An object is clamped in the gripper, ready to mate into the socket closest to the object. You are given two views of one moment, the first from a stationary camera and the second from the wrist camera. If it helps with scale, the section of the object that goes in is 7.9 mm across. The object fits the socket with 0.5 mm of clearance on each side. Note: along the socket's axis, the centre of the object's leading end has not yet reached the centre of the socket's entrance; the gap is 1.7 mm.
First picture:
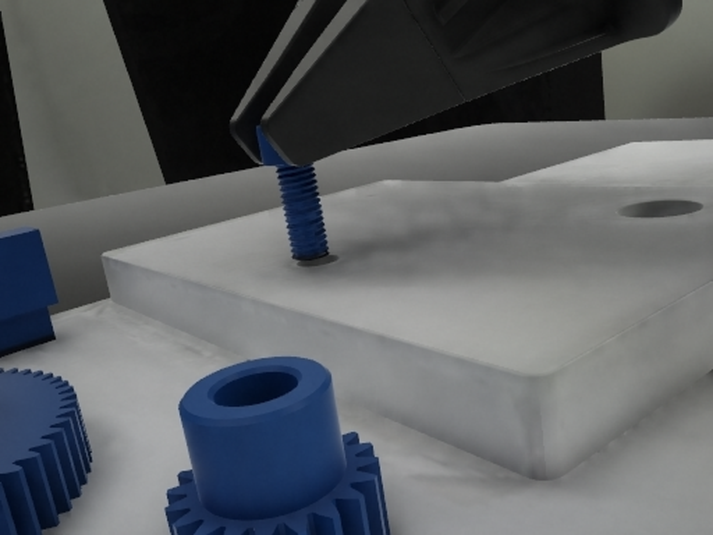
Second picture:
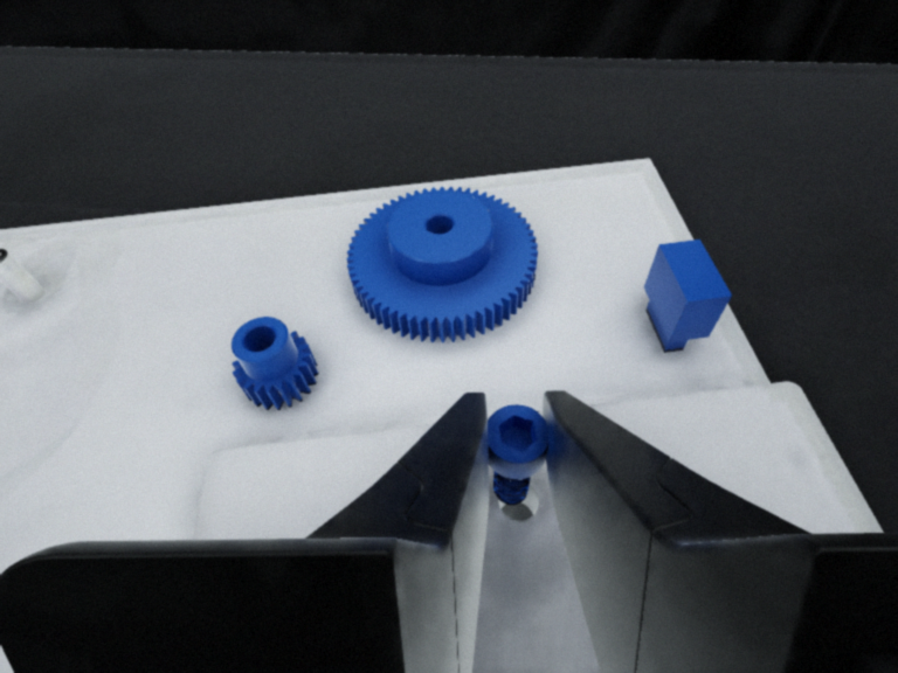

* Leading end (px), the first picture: (311, 256)
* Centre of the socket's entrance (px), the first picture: (318, 260)
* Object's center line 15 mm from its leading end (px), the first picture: (298, 184)
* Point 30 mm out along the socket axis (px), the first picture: (294, 116)
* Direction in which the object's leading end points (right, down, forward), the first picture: [0.16, 0.96, 0.25]
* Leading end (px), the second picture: (510, 488)
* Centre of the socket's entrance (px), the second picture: (518, 500)
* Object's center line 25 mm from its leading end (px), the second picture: (516, 439)
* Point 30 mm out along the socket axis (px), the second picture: (527, 444)
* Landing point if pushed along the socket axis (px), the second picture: (510, 490)
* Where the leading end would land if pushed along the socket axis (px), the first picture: (312, 264)
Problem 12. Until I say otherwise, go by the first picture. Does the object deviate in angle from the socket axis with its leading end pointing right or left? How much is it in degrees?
Right, 1°
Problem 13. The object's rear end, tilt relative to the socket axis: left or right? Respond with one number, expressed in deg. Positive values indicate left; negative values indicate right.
1
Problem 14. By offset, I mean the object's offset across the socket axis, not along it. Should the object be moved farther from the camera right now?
Yes
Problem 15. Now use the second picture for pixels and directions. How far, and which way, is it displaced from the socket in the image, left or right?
2.2 mm left
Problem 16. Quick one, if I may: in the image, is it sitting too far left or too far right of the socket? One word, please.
left
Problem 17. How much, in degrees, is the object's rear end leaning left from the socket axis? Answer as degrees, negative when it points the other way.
0
